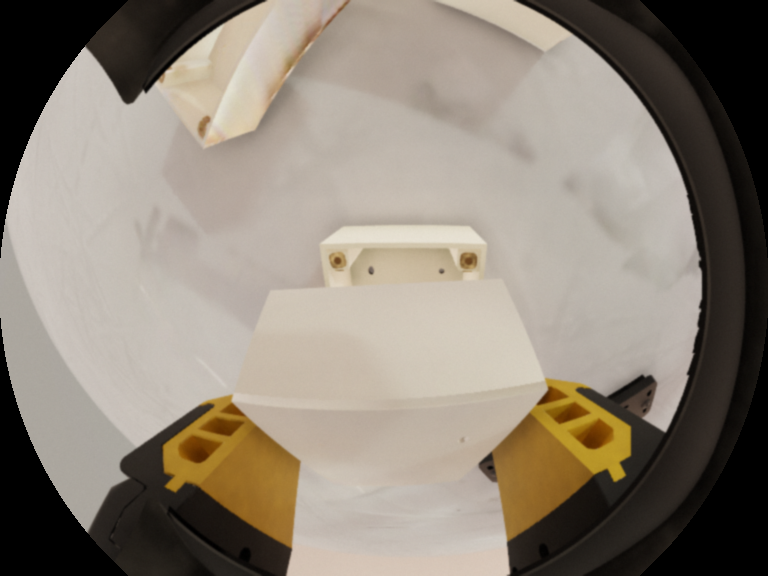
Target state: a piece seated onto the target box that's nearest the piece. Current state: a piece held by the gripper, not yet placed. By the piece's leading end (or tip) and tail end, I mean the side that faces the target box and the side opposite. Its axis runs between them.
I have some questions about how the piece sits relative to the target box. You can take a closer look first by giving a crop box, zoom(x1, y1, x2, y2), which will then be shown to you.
zoom(170, 130, 550, 510)
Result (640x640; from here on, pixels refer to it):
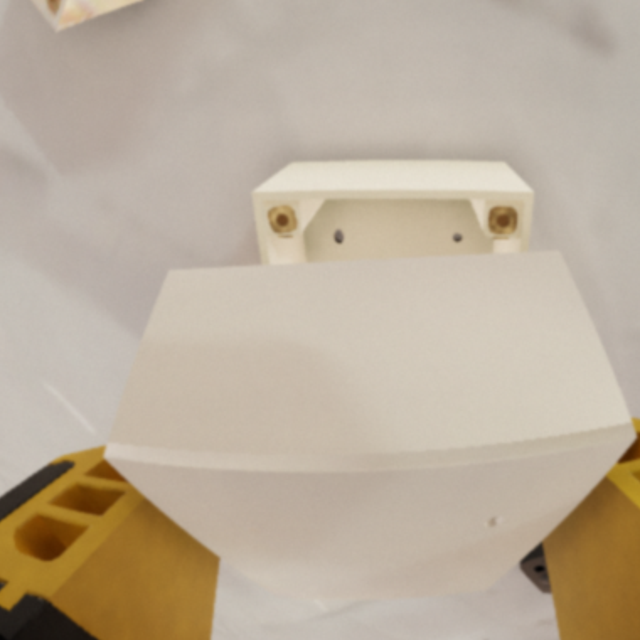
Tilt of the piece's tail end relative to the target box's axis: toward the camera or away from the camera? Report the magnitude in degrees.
13° away
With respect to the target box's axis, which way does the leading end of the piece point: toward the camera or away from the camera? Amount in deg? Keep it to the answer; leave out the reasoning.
13° toward
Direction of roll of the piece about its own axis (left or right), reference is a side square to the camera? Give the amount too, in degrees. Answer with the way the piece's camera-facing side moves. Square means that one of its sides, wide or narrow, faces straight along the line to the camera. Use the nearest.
1° left
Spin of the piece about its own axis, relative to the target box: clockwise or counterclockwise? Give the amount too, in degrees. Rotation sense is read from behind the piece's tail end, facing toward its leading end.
0°
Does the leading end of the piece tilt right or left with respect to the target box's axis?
left
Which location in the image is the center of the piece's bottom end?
[374, 430]
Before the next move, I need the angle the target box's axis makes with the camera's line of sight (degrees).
41
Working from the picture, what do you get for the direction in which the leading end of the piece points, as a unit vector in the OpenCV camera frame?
[-0.01, -0.64, 0.77]
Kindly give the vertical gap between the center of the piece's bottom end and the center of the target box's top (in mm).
21.9
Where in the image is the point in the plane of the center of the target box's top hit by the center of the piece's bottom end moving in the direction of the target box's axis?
[381, 375]
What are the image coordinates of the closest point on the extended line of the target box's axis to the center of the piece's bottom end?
[387, 431]
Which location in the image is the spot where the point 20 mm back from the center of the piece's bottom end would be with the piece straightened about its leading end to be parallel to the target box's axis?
[365, 494]
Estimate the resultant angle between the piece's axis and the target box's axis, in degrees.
15
